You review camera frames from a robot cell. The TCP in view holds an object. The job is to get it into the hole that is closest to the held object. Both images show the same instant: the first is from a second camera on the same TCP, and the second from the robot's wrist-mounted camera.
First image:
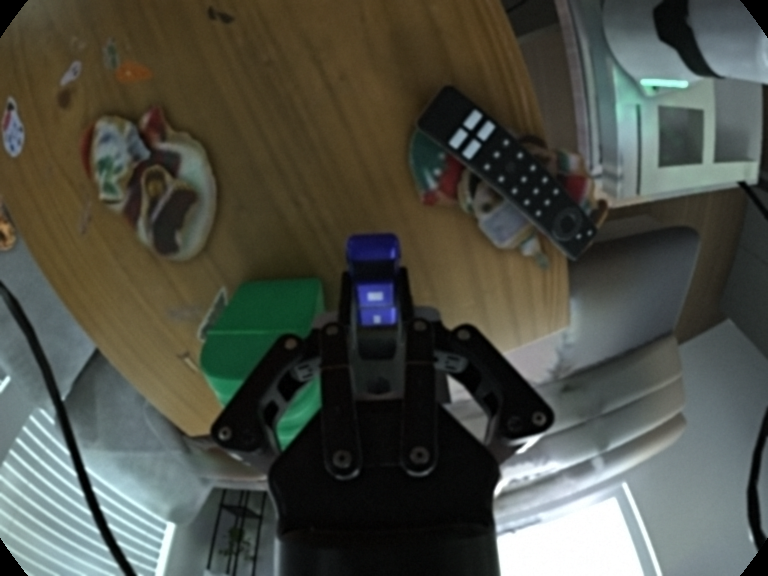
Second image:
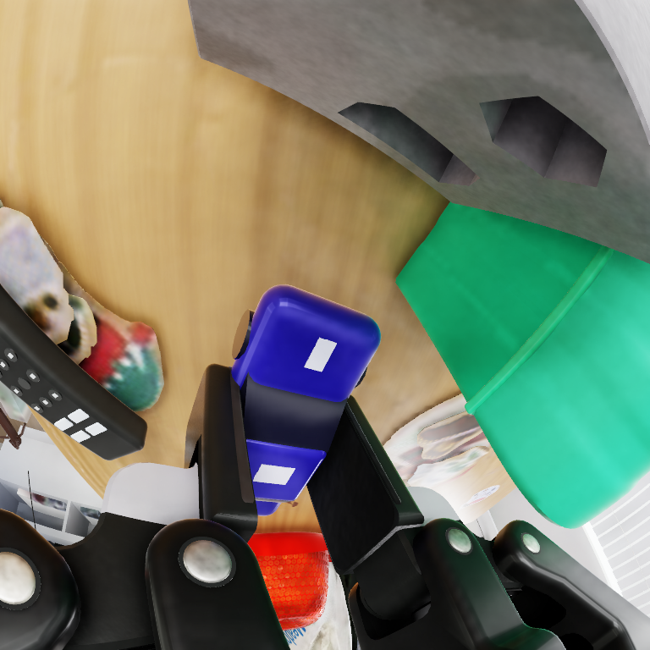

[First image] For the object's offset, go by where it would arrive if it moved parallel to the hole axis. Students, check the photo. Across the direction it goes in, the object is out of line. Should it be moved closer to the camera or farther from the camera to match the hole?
Farther
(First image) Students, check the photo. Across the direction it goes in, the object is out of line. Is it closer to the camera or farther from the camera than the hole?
Closer
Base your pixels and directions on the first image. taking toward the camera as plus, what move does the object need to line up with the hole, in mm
-2.8 mm
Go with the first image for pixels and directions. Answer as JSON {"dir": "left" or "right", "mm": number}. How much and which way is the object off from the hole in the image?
{"dir": "right", "mm": 0.9}
